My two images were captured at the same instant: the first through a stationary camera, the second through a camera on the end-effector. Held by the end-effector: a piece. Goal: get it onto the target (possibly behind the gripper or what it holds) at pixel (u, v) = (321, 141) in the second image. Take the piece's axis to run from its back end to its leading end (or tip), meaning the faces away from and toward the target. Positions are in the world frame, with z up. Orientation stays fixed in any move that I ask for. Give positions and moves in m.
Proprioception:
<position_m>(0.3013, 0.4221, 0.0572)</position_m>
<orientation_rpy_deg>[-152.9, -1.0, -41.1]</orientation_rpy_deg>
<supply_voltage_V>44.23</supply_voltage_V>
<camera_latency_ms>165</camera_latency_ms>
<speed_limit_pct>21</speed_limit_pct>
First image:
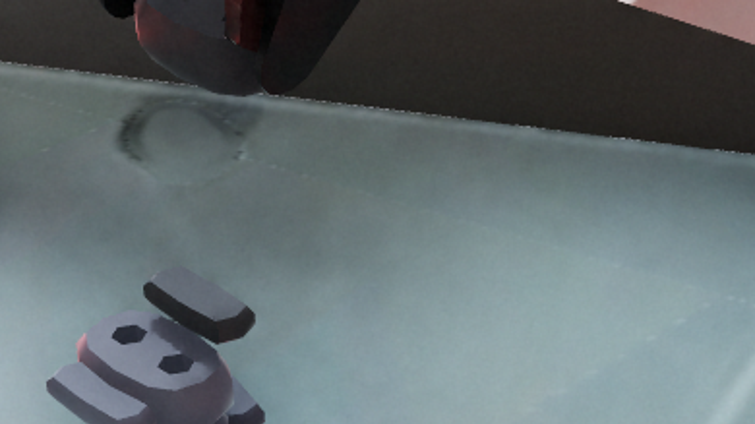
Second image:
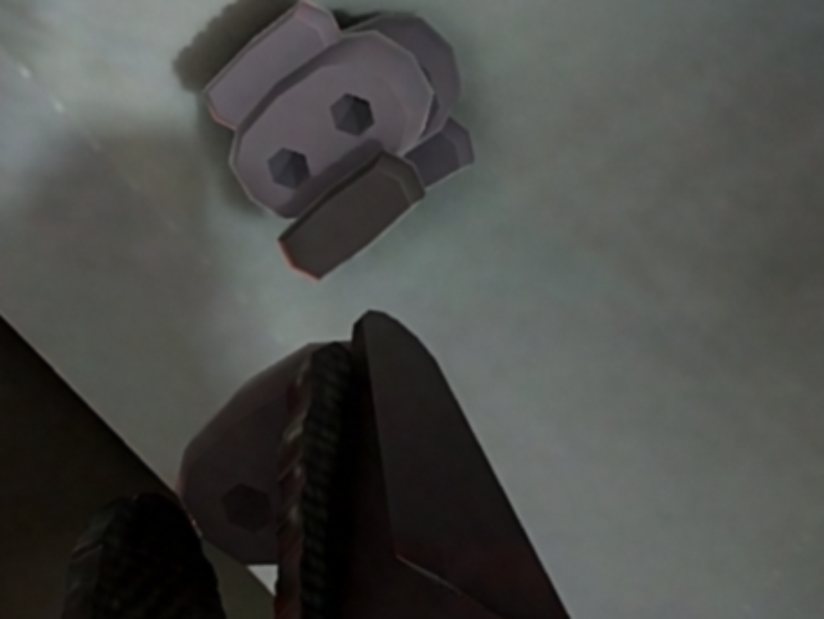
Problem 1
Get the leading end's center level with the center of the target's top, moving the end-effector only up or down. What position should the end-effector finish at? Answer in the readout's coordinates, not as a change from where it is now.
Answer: (0.3013, 0.4221, 0.0224)
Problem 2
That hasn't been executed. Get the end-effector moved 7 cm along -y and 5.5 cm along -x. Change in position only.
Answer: (-0.0550, -0.0700, 0.0000)
